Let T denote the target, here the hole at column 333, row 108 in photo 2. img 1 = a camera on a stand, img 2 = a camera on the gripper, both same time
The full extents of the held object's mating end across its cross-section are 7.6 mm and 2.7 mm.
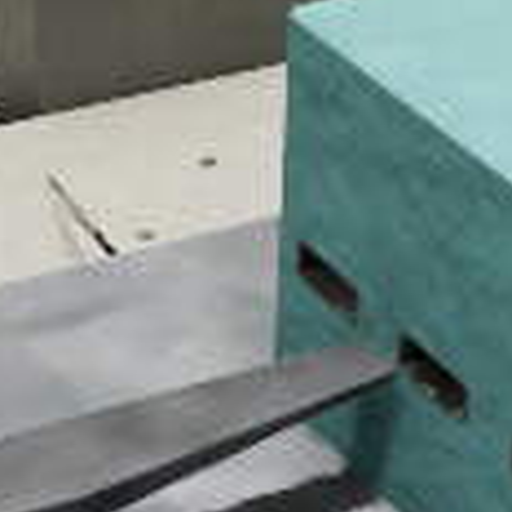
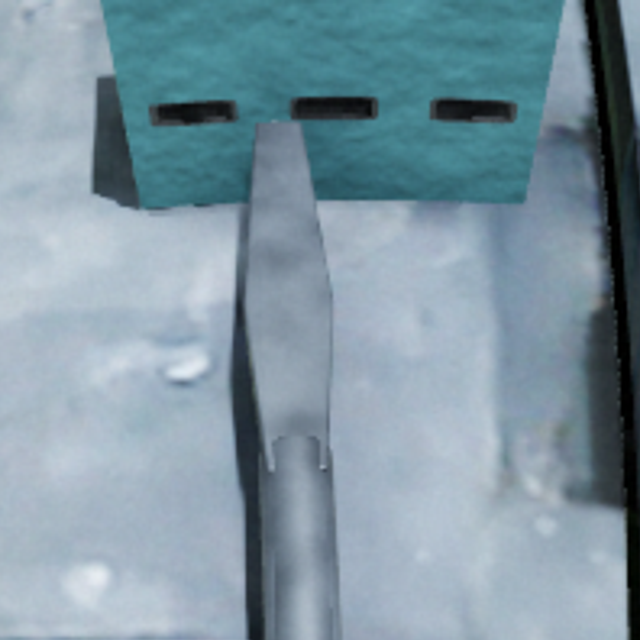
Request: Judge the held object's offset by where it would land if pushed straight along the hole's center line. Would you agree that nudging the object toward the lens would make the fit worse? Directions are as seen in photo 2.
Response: No

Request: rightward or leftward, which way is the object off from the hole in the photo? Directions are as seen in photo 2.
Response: leftward
